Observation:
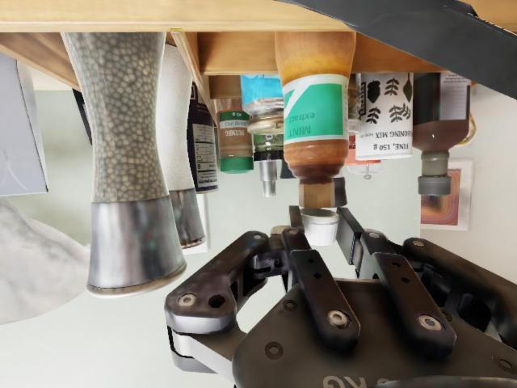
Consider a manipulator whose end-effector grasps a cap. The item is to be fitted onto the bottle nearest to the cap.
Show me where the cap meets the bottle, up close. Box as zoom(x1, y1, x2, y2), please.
zoom(260, 160, 360, 260)
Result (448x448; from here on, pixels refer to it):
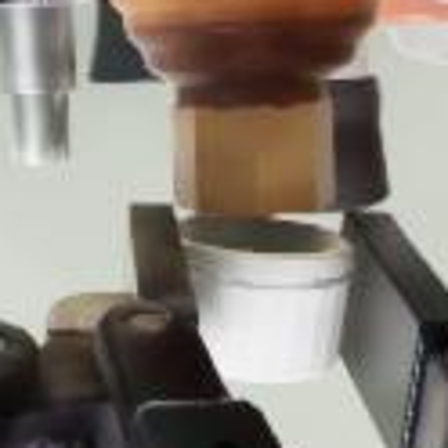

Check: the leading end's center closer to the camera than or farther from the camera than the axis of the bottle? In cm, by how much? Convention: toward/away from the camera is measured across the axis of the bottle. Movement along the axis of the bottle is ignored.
Can't tell exactly from this view: somewhere between 1.60 cm closer and 0.00 cm. I'd look again from closer, or from another side.

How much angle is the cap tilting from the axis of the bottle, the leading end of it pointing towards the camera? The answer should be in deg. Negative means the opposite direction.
1

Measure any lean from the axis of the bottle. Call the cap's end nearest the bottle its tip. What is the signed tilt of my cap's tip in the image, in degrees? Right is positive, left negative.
6°

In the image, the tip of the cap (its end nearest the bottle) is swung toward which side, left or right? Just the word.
right

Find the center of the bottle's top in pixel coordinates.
(253, 203)

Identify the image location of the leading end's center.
(254, 233)

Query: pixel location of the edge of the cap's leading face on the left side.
(156, 225)

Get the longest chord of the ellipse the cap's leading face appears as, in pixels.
201 px

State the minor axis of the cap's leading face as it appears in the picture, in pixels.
41 px

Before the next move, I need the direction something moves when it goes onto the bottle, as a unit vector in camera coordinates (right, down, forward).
[-0.05, -0.99, -0.10]

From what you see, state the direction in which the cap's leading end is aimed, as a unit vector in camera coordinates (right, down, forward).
[0.04, -0.99, -0.15]

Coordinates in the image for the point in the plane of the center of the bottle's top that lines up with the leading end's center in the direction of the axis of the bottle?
(253, 209)

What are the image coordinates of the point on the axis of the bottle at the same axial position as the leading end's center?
(253, 226)

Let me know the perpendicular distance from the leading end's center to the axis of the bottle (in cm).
0.54 cm
